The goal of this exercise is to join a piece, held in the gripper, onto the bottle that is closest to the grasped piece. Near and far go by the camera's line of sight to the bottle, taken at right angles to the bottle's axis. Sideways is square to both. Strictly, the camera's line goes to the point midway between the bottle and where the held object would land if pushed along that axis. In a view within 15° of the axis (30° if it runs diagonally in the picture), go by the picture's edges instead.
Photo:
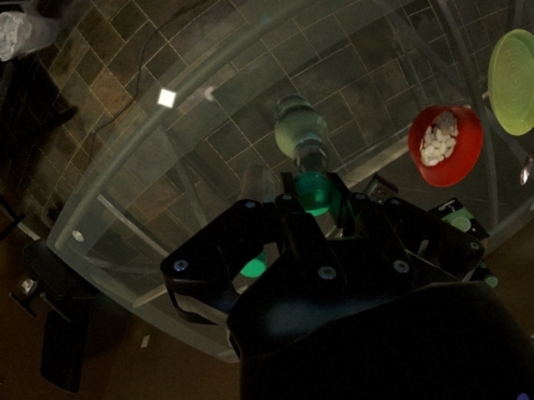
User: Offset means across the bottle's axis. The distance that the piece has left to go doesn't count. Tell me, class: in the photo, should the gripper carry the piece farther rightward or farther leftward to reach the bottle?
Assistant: It should carry it farther rightward.

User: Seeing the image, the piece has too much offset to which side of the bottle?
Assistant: The left

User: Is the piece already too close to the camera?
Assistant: No

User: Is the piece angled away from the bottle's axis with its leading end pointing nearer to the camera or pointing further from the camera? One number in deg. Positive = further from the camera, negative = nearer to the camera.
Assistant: -15

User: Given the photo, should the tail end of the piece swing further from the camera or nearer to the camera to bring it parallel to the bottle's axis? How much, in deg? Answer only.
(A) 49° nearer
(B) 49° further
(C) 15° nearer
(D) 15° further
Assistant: C

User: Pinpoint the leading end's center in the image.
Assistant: (309, 185)

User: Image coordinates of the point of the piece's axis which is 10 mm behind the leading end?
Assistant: (311, 197)

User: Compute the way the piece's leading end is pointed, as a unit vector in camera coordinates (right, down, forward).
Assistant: [-0.02, -0.75, 0.66]

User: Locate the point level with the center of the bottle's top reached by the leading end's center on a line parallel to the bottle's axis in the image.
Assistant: (307, 180)
